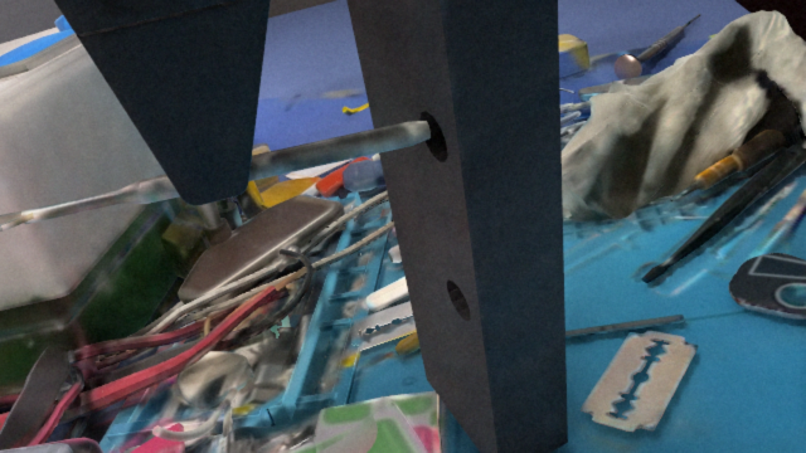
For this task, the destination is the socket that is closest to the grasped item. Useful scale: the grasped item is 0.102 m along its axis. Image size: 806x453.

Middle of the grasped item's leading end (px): (428, 129)
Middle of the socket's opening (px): (433, 137)
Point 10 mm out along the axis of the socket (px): (387, 156)
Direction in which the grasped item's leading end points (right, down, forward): [0.96, -0.25, 0.14]
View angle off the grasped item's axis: 78 degrees

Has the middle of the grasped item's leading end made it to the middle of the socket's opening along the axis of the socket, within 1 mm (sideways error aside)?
Yes
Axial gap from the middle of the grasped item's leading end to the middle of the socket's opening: 1 mm
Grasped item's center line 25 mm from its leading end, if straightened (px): (307, 180)
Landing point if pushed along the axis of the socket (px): (432, 127)

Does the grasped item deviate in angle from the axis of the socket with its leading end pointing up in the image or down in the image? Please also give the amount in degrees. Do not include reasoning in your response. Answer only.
9 degrees down

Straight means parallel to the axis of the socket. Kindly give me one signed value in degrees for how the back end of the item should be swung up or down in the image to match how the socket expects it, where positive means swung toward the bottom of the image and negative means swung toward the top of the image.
+9°

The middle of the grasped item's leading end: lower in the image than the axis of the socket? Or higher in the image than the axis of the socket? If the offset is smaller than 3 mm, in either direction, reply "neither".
neither

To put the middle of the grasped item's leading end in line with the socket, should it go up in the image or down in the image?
Down

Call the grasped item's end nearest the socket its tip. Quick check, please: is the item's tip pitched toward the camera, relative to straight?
Yes

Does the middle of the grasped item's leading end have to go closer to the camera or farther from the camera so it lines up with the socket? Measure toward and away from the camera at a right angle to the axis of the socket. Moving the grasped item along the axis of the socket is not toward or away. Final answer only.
Farther

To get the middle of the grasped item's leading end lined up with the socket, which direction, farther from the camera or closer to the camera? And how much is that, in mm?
2 mm farther
